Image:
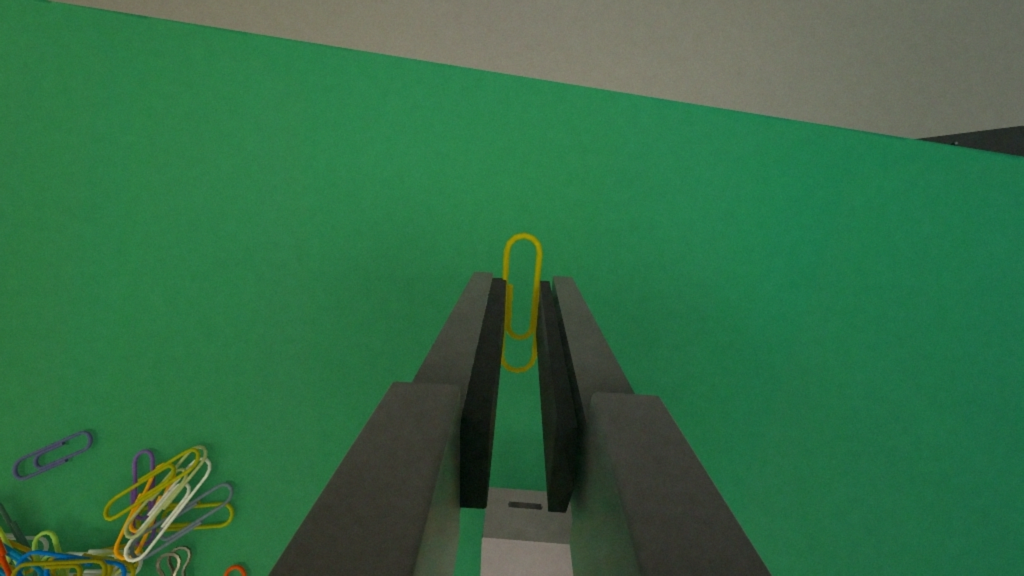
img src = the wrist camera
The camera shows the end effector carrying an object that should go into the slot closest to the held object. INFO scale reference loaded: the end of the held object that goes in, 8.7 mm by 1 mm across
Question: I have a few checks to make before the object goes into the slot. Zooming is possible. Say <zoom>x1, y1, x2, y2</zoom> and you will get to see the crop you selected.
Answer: <zoom>260, 146, 690, 576</zoom>
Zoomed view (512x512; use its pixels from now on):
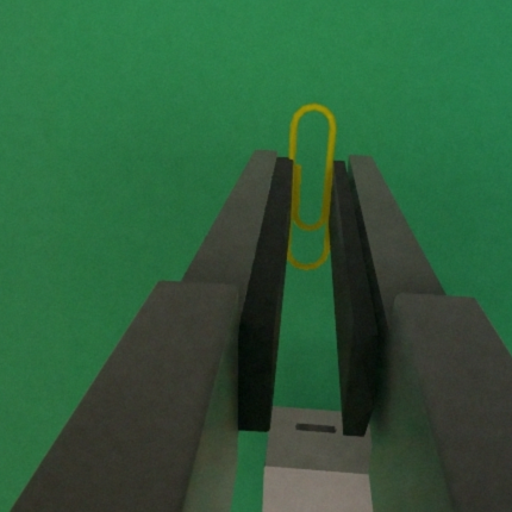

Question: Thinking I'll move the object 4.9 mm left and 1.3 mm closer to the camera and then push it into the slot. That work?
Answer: No. That move goes the wrong way. Turn the object 3° clockwise, as seen from its rear end. Move the object 4.9 mm right and 1.3 mm closer to the camera. Then guide it straight in.

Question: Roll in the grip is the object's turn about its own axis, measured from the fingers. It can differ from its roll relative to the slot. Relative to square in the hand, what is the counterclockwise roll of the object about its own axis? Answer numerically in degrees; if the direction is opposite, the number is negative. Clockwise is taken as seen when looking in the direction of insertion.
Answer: 2
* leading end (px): (305, 270)
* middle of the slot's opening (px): (315, 428)
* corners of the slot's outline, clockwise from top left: (295, 422), (336, 426), (336, 433), (294, 429)
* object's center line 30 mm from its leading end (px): (316, 119)
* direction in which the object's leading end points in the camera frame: [-0.06, 0.93, 0.37]

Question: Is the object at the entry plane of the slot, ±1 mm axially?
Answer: no
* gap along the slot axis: 41.1 mm
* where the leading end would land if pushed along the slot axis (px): (294, 420)
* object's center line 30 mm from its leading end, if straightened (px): (316, 120)
